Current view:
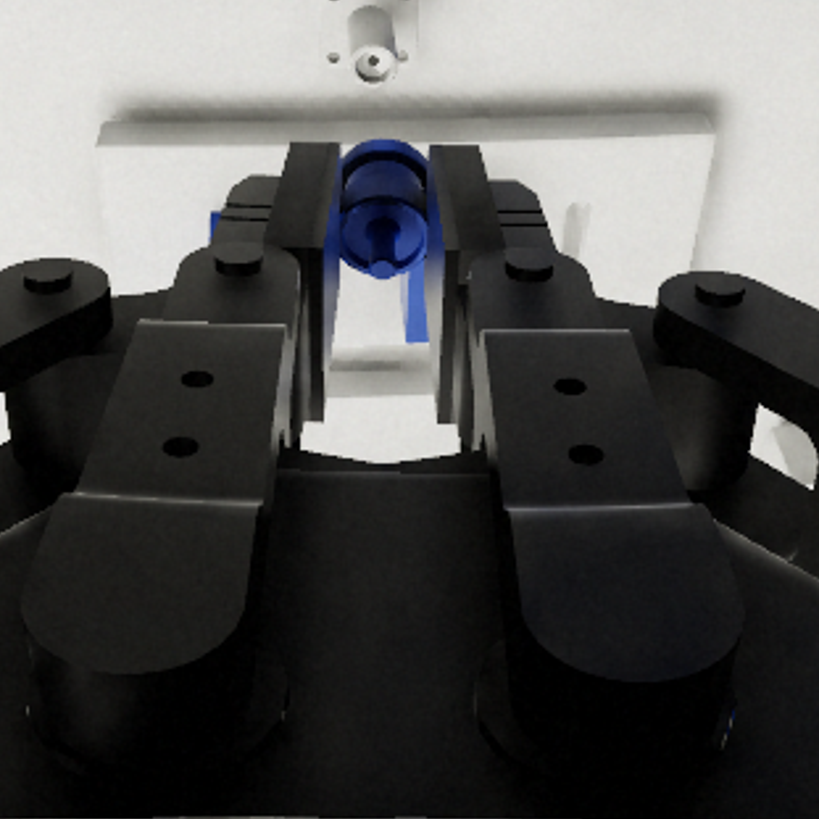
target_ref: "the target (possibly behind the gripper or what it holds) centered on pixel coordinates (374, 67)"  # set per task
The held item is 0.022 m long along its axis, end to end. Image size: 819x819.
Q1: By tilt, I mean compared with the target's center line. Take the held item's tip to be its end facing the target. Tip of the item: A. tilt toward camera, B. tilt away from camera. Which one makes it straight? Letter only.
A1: A

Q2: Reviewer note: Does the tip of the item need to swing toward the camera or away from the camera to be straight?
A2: The tip needs to swing 4.2° toward the camera.

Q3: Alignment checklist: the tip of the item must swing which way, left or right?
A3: left

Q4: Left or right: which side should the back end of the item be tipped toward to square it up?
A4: Right

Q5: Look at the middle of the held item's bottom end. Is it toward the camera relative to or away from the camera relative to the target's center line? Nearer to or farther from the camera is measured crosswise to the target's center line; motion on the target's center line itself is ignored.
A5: Away

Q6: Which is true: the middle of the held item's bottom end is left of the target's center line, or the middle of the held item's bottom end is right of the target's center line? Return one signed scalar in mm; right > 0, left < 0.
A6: -0.6

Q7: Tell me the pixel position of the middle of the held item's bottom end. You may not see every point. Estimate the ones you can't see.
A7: (383, 180)

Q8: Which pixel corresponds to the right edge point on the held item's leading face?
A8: (433, 175)

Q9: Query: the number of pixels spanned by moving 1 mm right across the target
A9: 6.0

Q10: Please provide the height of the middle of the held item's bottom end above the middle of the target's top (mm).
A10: 29.0 mm

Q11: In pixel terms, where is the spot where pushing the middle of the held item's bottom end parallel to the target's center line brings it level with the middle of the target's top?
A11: (372, 80)

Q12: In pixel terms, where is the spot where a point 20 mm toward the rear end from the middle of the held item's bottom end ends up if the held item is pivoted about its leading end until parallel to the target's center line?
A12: (394, 267)
